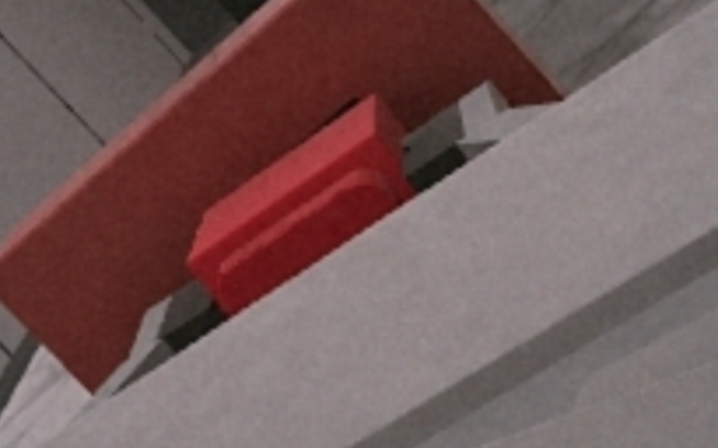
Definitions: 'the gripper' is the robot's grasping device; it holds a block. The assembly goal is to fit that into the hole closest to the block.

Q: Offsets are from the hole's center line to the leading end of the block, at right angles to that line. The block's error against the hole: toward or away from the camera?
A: Toward
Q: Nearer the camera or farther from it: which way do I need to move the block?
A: Farther from it.
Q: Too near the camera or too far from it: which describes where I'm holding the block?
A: Too near the camera.
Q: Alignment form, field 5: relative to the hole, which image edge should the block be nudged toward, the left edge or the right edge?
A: Left edge
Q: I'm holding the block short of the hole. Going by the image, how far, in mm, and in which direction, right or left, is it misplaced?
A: 1.0 mm, right
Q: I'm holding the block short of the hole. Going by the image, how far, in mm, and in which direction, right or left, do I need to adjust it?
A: 1.0 mm, left
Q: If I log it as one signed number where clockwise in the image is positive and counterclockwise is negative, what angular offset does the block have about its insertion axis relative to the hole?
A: 5°
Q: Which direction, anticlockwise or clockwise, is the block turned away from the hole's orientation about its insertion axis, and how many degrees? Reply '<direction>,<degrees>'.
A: clockwise,5
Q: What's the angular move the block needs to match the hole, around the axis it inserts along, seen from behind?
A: 5 degrees counterclockwise
